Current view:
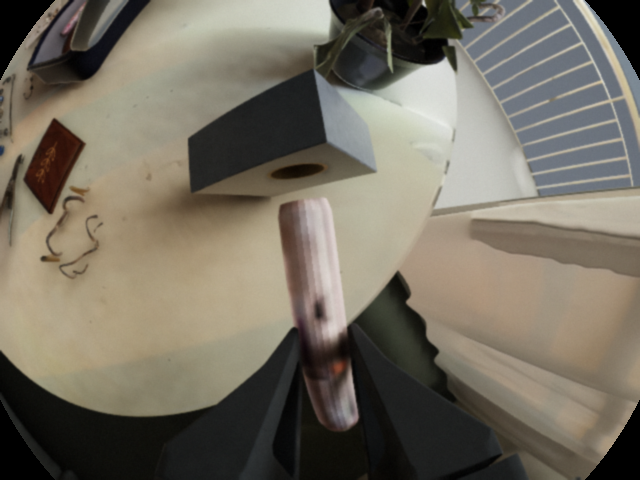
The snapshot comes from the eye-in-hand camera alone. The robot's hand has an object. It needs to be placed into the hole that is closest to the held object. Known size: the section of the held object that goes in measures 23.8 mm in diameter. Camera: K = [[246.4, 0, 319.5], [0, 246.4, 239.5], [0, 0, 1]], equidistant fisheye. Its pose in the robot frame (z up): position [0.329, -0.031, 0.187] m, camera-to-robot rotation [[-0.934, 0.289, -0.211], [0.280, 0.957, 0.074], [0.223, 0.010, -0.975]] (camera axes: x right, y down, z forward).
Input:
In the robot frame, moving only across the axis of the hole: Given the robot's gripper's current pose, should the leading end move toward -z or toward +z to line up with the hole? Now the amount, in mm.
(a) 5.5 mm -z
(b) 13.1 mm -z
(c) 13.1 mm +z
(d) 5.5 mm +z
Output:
b

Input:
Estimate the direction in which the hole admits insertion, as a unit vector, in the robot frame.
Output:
[-0.13, -0.99, 0.00]

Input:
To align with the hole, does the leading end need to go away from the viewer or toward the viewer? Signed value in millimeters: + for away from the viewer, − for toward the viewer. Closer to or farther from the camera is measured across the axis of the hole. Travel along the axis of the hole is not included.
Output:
13.2

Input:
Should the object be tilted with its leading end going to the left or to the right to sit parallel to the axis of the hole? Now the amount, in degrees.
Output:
0.1° left

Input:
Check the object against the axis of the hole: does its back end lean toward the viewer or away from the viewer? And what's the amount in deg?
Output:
0.8° toward

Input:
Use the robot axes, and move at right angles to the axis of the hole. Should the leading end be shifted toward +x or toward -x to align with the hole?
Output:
-x

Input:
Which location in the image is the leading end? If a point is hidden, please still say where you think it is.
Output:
(303, 202)

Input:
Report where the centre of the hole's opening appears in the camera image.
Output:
(297, 172)

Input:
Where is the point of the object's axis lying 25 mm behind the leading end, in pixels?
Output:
(311, 259)

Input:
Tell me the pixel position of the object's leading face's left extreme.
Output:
(278, 206)

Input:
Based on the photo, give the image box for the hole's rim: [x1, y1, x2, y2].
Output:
[270, 163, 324, 178]

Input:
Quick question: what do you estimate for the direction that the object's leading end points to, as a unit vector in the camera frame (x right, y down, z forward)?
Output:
[-0.15, -0.99, -0.03]

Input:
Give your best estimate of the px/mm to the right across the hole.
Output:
2.0

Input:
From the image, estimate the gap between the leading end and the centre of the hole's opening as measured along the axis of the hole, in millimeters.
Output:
17.0

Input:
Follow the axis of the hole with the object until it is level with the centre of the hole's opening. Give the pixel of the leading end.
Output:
(297, 164)
